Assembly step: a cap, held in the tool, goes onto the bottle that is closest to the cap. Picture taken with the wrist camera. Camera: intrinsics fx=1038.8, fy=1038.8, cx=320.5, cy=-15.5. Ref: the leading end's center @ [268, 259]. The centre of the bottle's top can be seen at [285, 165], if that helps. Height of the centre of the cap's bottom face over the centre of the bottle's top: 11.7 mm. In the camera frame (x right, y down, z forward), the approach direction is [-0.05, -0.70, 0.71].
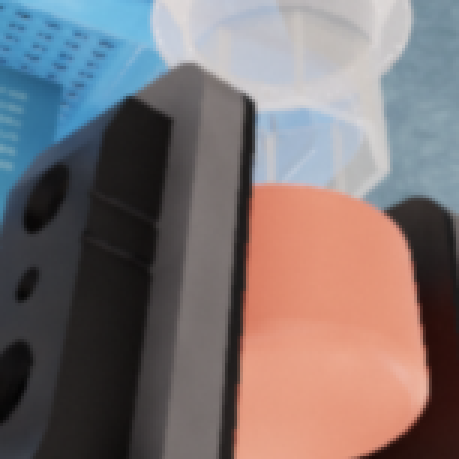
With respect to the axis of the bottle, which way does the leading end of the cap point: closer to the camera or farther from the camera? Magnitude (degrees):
farther, 1 deg

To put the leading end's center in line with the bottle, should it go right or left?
right

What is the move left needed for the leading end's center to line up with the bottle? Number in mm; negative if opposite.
-2.1

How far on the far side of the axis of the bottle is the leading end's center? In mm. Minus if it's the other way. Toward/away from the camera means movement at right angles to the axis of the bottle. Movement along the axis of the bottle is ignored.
0.1
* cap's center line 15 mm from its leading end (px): [274, 399]
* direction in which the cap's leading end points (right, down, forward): [-0.07, -0.69, 0.72]
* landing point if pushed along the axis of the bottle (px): [267, 166]
